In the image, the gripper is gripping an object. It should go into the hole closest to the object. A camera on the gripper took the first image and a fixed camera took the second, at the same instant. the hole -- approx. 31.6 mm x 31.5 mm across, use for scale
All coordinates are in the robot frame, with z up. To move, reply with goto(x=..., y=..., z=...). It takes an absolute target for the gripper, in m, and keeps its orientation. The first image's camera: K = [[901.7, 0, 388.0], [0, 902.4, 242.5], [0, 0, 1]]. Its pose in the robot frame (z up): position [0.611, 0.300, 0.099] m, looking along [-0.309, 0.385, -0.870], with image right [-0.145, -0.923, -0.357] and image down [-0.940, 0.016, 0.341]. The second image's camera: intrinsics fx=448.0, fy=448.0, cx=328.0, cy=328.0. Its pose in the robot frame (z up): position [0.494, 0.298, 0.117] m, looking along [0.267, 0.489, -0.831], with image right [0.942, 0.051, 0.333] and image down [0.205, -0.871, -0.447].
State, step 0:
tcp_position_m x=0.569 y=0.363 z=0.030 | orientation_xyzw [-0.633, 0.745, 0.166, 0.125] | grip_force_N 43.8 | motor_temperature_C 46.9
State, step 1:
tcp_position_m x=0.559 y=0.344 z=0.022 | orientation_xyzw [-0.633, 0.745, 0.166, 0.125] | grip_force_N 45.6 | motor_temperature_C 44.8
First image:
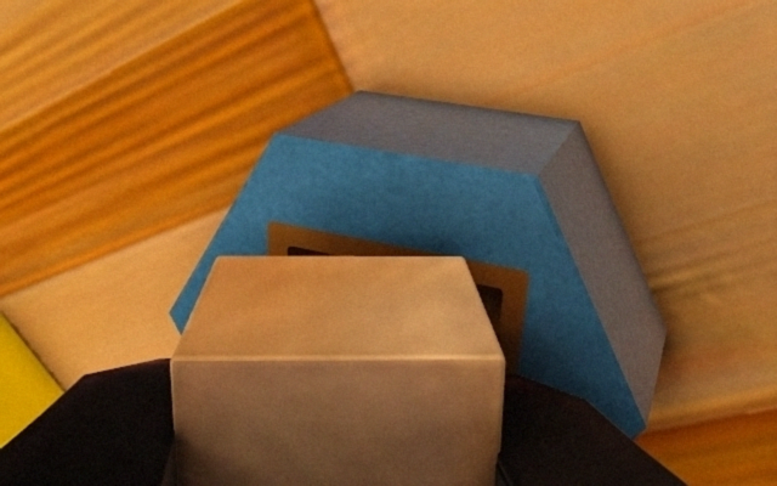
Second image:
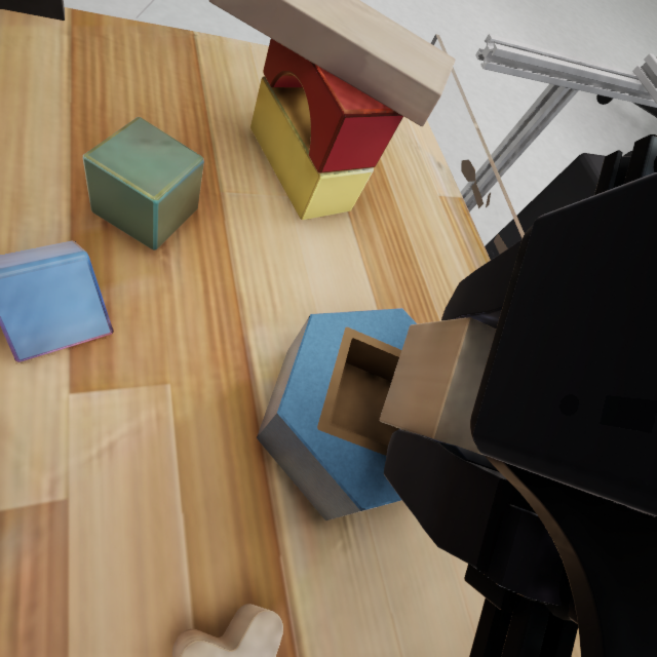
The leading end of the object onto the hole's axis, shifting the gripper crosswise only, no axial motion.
goto(x=0.550, y=0.346, z=0.022)
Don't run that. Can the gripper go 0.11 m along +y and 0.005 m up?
goto(x=0.559, y=0.454, z=0.027)
